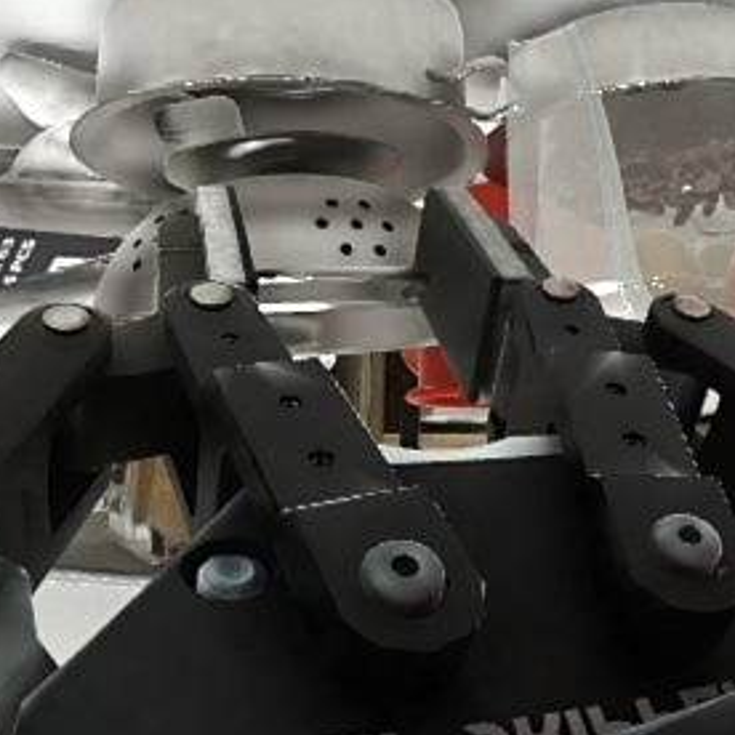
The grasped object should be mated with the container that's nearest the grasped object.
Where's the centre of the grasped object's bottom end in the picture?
(282, 166)
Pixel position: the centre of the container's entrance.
(279, 160)
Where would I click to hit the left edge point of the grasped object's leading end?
(163, 169)
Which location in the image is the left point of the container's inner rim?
(92, 155)
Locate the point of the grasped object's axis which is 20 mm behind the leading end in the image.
(284, 250)
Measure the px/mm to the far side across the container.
1.3
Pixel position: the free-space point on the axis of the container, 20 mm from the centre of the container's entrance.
(276, 242)
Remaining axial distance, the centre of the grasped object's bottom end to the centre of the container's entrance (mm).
2.0 mm
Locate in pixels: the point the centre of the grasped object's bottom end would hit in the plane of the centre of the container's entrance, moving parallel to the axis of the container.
(282, 158)
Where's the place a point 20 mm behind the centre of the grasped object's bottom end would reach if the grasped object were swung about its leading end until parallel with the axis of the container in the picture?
(279, 249)
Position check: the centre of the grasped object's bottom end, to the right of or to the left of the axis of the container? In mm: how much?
right, 0.8 mm
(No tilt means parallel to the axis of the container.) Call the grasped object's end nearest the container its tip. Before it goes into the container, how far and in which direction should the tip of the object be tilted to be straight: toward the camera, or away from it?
2° away from the camera
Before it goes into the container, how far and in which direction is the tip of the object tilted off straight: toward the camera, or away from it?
2° toward the camera
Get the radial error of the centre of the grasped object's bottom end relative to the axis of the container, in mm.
1.6 mm
